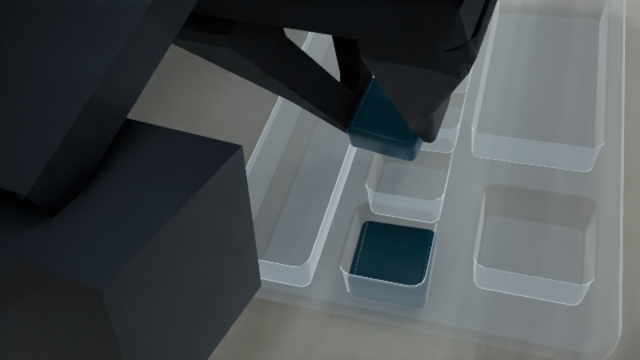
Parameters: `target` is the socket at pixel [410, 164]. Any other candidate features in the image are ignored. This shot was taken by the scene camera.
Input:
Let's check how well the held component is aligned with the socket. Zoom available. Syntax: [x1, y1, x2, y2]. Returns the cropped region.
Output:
[270, 30, 470, 230]
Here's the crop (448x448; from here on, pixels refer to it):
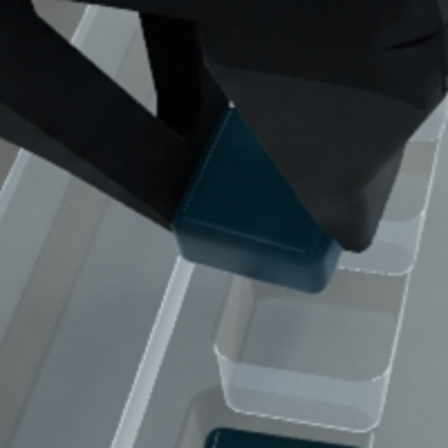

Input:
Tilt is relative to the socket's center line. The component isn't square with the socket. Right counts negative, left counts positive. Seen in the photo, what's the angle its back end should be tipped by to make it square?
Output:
-4°

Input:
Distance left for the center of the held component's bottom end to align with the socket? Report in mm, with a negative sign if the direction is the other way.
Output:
-4.6

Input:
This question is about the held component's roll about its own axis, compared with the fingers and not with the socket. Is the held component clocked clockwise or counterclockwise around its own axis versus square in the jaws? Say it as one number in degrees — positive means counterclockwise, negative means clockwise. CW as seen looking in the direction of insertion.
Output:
-1

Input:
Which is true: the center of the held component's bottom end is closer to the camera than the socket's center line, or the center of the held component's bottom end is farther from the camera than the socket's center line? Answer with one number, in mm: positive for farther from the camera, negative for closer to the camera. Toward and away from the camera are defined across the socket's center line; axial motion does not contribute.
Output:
+10.8

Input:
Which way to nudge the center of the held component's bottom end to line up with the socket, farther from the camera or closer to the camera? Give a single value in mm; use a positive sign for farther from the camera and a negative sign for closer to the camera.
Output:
-10.8

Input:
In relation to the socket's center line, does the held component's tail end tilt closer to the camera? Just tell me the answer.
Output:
yes

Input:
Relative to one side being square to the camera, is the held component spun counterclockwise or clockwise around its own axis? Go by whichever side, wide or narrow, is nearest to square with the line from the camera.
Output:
clockwise

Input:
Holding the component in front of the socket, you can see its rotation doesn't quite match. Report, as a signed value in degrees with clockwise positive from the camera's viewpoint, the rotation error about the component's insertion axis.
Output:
+9 degrees
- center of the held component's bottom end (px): (276, 221)
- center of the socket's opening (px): (314, 300)
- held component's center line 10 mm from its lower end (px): (269, 175)
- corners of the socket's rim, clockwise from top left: (248, 224), (417, 247), (386, 384), (206, 355)
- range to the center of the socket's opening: 19.5 cm
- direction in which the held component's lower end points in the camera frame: [0.18, 0.50, 0.85]
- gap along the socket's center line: 3.5 mm
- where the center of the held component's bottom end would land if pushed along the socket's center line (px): (277, 239)
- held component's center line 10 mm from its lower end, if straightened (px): (274, 164)
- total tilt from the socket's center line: 11 degrees
